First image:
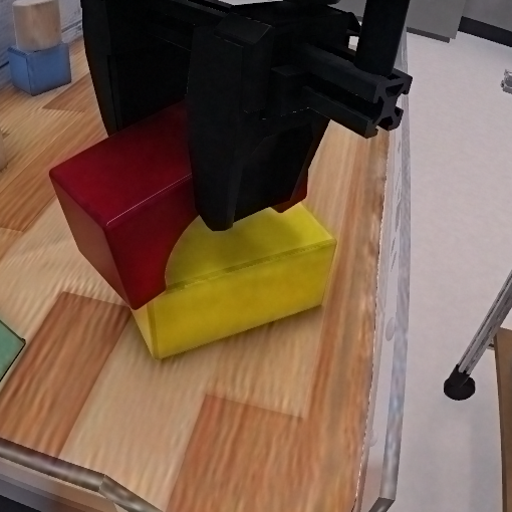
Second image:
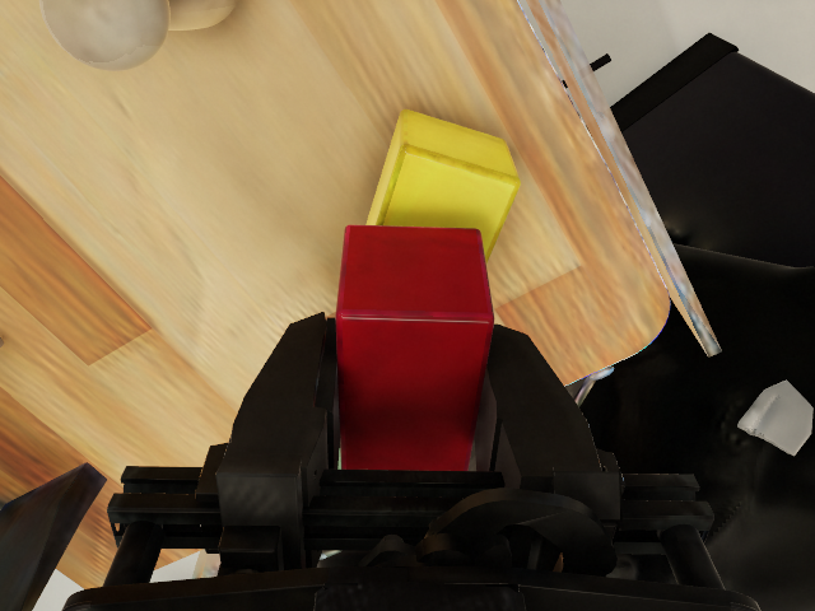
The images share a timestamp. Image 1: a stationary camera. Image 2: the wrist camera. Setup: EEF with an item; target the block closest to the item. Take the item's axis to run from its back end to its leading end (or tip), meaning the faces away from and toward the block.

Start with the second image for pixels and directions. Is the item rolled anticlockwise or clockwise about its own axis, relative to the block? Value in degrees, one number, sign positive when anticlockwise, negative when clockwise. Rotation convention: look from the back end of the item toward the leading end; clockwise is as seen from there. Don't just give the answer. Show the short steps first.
Across its leading end, its midline runs from (346, 324) to (467, 327)
Matched to the block, that would run from (348, 312) to (463, 338)
So it's rolled about 15° anticlockwise
Answer: 15

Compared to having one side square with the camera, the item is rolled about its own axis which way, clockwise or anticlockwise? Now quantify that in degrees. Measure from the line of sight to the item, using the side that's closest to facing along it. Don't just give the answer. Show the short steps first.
Across its leading end, its midline runs from (346, 324) to (467, 327)
Square to the camera, that would run from (346, 326) to (467, 324)
So it's rolled about 3° clockwise
Answer: 3° clockwise

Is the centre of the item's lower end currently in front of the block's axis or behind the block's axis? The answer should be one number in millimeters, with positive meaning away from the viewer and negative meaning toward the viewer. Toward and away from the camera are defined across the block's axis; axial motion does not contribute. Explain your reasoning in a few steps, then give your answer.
The second image: leading end at (407, 325), block at (421, 275)
The first image: leading end at (194, 222), block at (228, 234)
Let g be the gap along the axis, d the offset away from the second image's camera, and s the offset to the right in the second image
s ≈ -3.9 mm
In the second image it looks 12.1 mm out along the axis: 0.5 g + 0.87 d + 0.02 s = 12.1
In the first image it looks 2.8 mm out along the axis: 0.78 g - 0.45 d - 0.43 s = 2.8
Solving: g = 7.1 mm, d = 9.9 mm
Answer: 9.9

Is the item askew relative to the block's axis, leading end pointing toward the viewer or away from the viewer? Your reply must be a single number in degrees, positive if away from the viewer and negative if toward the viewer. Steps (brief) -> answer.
Leading end at (407, 325)
20 mm back along its center line: (408, 387)
If it were straight, that would be at (407, 376)
The difference has a component of 11.2 px away from the viewer
At about 3.52 px/mm, that's 11.2 / 3.52 = 3.2 mm
Its back end leans asin(3.2 / 20) = 9° that way, so its leading end points toward the viewer
Answer: -9
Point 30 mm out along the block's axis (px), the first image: (234, 145)
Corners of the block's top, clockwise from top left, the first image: (116, 231), (292, 189), (340, 240), (147, 296)
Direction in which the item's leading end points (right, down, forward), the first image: [0.02, 0.57, 0.82]
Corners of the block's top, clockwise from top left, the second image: (401, 144), (524, 181), (438, 381), (334, 356)
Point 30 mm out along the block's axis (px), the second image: (425, 347)
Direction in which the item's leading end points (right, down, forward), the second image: [-0.01, -0.66, 0.75]
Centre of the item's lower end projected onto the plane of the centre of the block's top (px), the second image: (407, 309)
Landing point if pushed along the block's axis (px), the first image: (194, 242)

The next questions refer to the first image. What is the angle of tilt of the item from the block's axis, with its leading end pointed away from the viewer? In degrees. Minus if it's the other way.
6

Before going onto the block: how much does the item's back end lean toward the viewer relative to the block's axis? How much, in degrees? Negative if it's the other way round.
6
